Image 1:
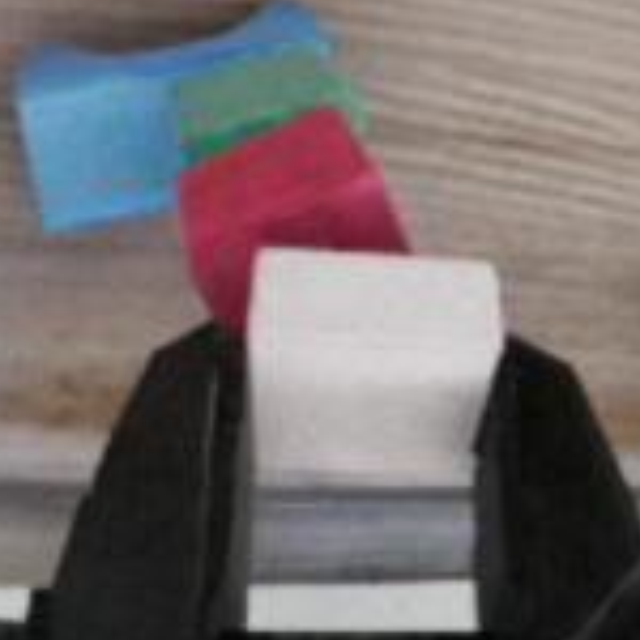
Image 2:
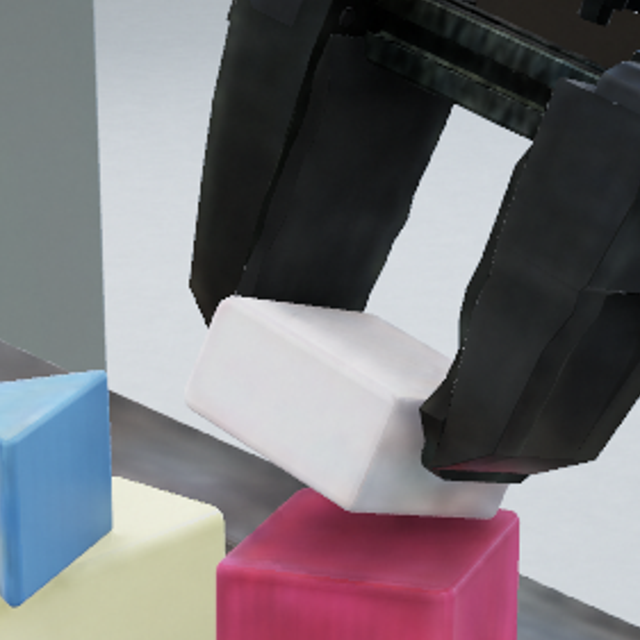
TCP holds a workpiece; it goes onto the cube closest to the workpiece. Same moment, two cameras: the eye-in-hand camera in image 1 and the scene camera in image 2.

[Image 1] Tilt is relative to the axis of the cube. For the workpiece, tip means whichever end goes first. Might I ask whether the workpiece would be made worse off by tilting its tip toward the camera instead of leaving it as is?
Yes
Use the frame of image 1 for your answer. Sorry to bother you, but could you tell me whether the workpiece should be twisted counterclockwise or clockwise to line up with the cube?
Counterclockwise
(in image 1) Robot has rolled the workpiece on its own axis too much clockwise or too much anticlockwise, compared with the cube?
clockwise
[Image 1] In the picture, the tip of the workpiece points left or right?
right
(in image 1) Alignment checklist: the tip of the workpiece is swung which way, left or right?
right
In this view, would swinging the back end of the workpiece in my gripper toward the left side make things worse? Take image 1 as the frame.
Yes
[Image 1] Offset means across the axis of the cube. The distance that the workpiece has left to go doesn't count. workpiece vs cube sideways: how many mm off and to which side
5 mm, right
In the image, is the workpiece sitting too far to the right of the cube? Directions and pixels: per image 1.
Yes
